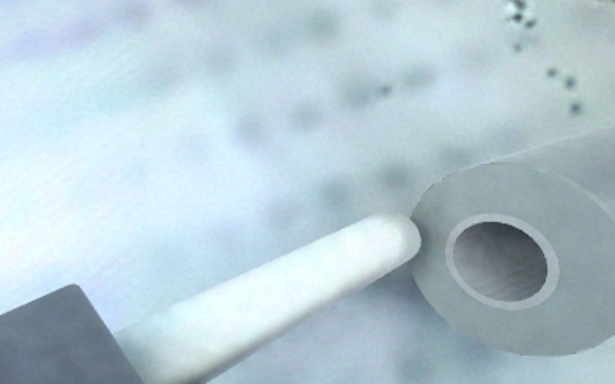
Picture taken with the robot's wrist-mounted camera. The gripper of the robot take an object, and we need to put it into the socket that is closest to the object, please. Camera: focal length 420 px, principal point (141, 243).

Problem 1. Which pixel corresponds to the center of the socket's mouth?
(495, 261)
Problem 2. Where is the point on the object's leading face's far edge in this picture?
(378, 242)
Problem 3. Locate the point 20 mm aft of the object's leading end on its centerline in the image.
(319, 275)
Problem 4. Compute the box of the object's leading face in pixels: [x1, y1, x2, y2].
[373, 208, 424, 257]
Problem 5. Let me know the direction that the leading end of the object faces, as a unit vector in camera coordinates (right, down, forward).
[0.87, -0.37, 0.33]
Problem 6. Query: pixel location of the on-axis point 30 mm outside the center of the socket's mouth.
(352, 320)
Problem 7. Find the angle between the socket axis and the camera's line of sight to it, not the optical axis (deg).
36
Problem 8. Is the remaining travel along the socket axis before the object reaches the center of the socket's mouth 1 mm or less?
no
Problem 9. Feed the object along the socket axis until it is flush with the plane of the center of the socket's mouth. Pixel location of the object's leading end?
(413, 227)
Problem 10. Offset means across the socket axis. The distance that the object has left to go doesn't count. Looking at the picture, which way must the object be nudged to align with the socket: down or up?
Down
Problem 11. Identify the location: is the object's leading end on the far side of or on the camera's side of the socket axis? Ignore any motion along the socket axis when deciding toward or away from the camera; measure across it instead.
far side
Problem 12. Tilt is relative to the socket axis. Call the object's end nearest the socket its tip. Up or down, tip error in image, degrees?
Up 7°
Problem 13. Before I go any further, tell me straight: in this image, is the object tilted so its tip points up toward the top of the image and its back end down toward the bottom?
Yes
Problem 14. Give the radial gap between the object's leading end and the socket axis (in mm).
14.4
